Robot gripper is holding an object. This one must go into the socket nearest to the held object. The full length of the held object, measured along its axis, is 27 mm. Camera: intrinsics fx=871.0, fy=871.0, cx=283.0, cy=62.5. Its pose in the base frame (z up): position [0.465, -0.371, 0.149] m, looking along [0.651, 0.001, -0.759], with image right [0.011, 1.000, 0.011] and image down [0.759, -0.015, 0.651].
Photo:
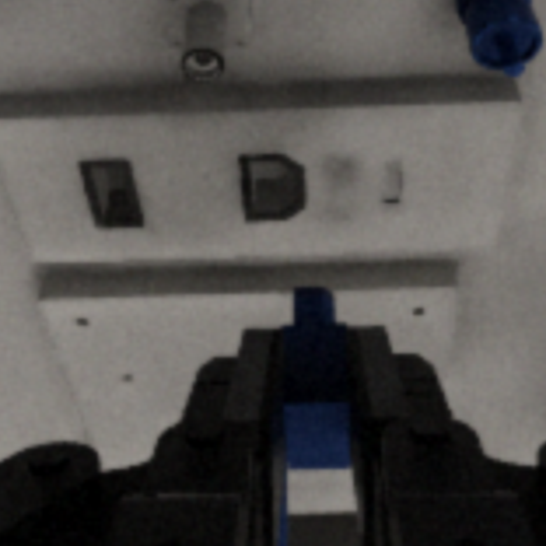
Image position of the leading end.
[315, 313]

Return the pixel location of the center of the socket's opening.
[273, 189]

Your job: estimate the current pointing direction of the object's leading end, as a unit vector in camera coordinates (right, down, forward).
[0.01, -0.59, 0.81]

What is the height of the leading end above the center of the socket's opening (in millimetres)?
33.4 mm

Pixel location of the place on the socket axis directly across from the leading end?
[273, 315]

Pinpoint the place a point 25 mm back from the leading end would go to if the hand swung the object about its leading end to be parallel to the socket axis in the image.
[320, 434]

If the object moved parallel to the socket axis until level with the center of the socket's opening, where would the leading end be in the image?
[309, 187]

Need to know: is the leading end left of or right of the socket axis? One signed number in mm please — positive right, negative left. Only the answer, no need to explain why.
8.4

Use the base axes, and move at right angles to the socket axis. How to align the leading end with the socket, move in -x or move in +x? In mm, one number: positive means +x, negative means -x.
0.3

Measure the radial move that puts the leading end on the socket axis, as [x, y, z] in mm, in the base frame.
[0.3, -8.3, 0.0]

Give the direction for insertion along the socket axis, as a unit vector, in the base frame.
[0.00, 0.00, -1.00]

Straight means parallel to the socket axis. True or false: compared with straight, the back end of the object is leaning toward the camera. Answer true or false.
true

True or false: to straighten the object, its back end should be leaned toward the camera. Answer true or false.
false

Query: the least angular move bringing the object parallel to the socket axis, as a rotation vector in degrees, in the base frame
[-1, 4, 0]

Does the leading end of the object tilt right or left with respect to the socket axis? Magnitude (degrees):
right, 1°

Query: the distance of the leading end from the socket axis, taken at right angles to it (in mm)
8.4 mm
